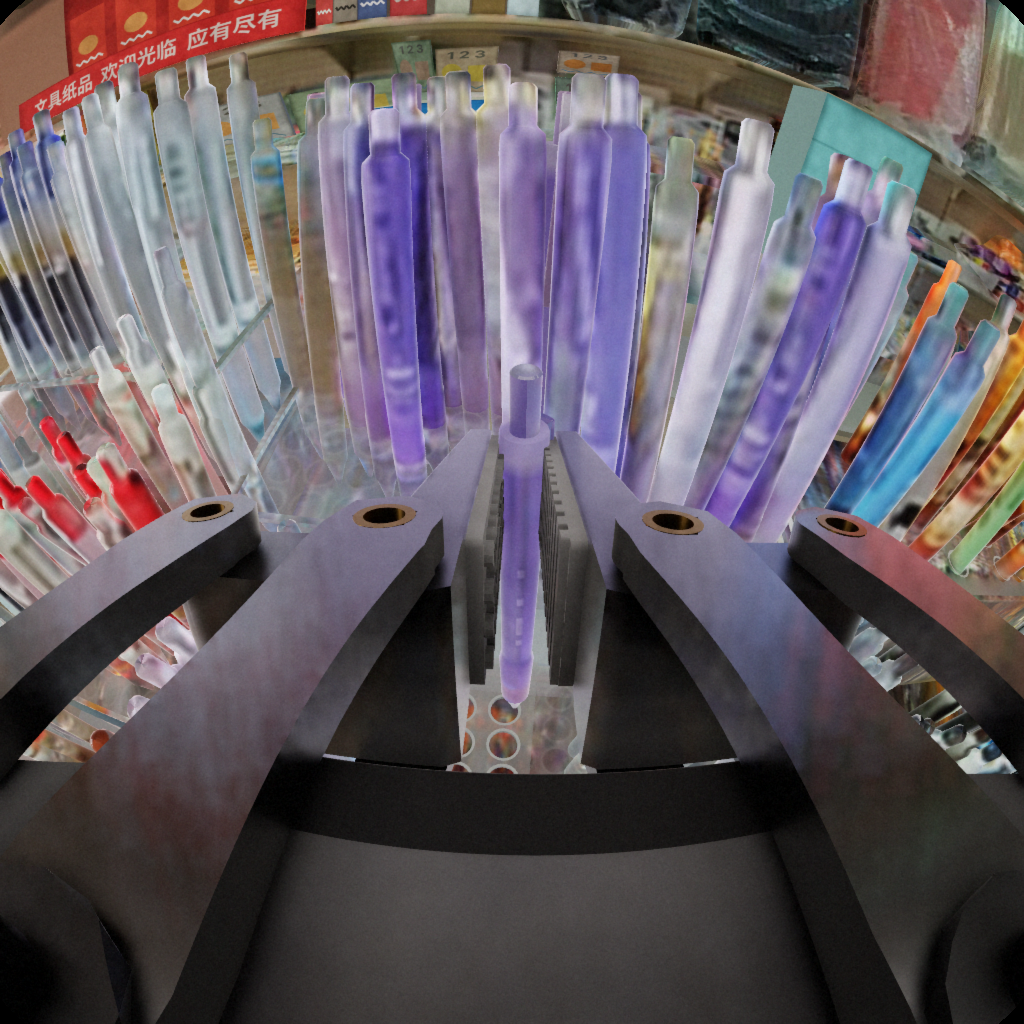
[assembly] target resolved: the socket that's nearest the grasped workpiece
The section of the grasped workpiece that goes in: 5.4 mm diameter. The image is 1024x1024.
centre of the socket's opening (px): (504, 709)
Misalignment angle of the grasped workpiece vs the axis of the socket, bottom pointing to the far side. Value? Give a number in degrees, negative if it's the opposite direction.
-6
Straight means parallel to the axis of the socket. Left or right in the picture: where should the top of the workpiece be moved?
Right
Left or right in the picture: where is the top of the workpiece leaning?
Left
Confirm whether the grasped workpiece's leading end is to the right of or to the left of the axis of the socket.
right
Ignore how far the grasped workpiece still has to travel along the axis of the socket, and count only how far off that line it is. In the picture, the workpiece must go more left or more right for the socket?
More left
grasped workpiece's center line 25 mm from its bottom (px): (515, 681)
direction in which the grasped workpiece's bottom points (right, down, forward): [-0.01, 0.71, 0.70]
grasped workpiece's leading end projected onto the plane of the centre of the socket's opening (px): (513, 709)
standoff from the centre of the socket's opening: 4.4 mm
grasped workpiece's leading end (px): (514, 707)
